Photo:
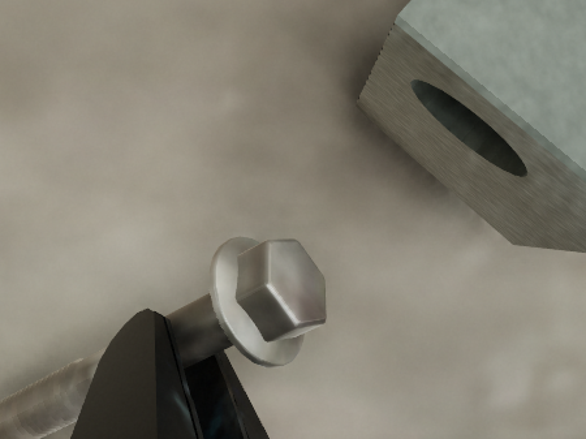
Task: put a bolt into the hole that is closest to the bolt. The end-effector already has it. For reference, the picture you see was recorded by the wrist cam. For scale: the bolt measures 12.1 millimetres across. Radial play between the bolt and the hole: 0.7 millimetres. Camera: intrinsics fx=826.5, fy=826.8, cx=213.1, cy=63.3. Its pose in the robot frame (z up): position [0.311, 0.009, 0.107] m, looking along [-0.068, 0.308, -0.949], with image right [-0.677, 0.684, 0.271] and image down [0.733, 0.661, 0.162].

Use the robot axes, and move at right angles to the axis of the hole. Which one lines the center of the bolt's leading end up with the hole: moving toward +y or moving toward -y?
+y
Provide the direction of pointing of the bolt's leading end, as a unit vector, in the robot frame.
[-0.80, -0.01, 0.60]
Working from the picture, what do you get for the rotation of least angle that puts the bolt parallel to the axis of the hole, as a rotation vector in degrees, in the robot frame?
[0, -37, -1]
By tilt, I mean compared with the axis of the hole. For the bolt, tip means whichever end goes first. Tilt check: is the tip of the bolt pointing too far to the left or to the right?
right
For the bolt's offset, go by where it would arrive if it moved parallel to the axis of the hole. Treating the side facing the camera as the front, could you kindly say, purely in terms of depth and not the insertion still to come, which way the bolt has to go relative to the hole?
Toward the back
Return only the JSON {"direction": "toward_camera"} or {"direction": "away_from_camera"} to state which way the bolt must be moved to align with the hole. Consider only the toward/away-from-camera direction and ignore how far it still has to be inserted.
{"direction": "away_from_camera"}
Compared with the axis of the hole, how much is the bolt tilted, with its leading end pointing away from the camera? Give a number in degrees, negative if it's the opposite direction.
-32.4
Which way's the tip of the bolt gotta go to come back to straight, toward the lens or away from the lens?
Away
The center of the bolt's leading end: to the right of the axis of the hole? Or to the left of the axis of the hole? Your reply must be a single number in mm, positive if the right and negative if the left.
-2.2
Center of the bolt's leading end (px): (298, 280)
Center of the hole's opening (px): (467, 128)
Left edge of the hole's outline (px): (410, 81)
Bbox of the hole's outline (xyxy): [410, 79, 527, 177]
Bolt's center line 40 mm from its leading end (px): (33, 407)
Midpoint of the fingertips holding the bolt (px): (161, 322)
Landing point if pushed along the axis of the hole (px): (454, 105)
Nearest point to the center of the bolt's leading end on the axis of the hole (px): (318, 295)
